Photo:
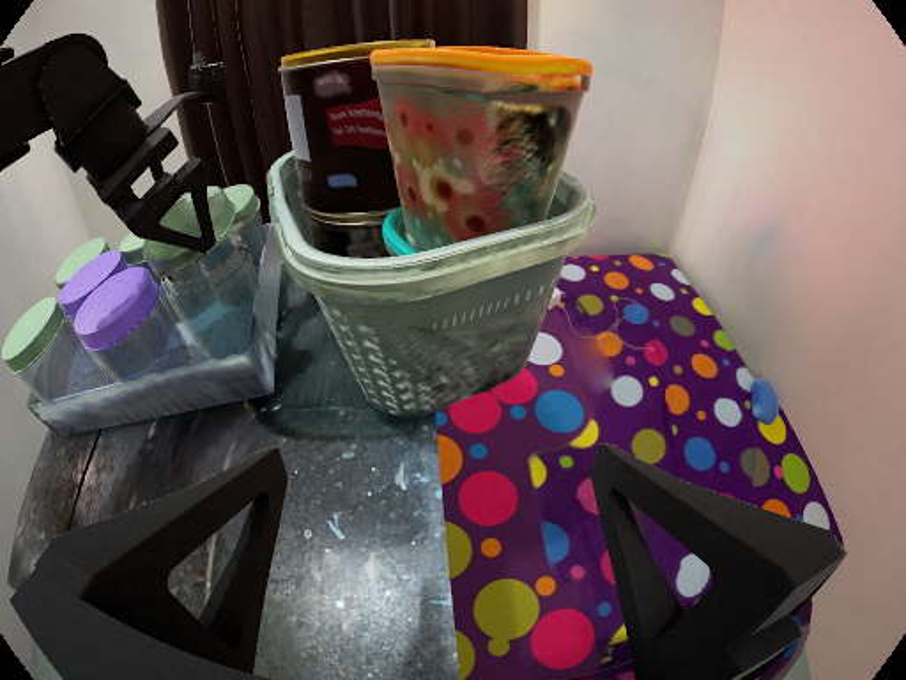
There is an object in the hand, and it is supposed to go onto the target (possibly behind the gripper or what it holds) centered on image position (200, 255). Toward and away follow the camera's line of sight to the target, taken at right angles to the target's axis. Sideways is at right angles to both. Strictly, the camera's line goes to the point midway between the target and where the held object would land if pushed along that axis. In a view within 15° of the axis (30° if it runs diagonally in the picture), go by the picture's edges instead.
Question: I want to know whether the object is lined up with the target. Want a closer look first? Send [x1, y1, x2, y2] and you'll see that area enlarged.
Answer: [80, 140, 260, 320]
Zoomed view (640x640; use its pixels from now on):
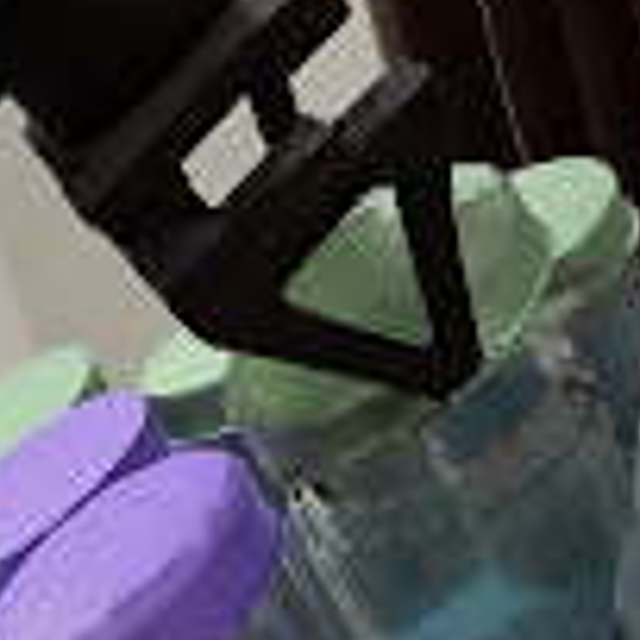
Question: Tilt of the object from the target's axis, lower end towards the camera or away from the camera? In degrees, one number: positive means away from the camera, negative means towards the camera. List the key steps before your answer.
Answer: If it were straight, the object would be seen about 69° from end-on
It's seen about 63° from end-on
Its upper end leans 69 - 63 = 6° towards the camera, so its lower end points away from the camera
Answer: 6
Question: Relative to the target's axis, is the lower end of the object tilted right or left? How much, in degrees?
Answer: 12 degrees right
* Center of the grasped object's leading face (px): (397, 336)
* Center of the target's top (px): (427, 408)
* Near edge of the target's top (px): (456, 477)
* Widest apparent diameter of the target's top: 320 px
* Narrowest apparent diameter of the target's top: 134 px
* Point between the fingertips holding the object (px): (388, 324)
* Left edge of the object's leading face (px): (256, 451)
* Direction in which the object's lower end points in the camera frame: [0.07, 0.51, 0.86]
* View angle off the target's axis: 66 degrees
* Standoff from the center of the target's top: 22.2 mm
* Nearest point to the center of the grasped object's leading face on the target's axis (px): (398, 338)
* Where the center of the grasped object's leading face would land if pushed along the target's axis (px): (425, 406)
